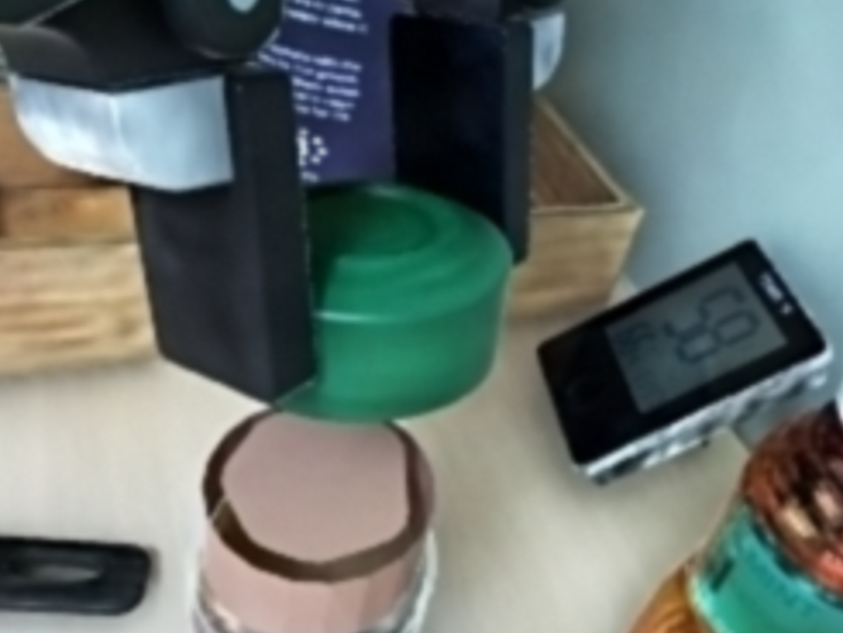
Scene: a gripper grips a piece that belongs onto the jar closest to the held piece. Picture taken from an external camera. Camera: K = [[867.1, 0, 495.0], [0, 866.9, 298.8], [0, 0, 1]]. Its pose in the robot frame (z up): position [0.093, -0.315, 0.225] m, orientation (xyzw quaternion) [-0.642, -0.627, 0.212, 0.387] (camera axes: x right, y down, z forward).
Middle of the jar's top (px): (321, 476)
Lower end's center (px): (359, 339)
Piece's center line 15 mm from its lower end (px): (362, 245)
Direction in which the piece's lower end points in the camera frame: [-0.10, 0.87, 0.48]
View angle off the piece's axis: 58°
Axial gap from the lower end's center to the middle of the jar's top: 23.1 mm
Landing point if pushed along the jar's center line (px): (342, 444)

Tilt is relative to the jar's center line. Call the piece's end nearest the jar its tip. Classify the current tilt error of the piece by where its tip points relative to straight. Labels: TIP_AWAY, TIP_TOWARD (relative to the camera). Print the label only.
TIP_TOWARD

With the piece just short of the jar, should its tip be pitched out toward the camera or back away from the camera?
Back away from the camera

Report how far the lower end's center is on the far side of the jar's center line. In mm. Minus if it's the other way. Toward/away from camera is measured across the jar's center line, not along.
7.0

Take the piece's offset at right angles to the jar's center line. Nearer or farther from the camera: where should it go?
nearer

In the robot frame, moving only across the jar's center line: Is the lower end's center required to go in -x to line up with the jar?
No

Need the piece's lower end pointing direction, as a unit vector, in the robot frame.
[0.18, 0.08, -0.98]

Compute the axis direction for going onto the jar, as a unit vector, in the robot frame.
[0.00, 0.00, -1.00]

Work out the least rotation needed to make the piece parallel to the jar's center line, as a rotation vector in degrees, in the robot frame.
[-5, 10, 0]
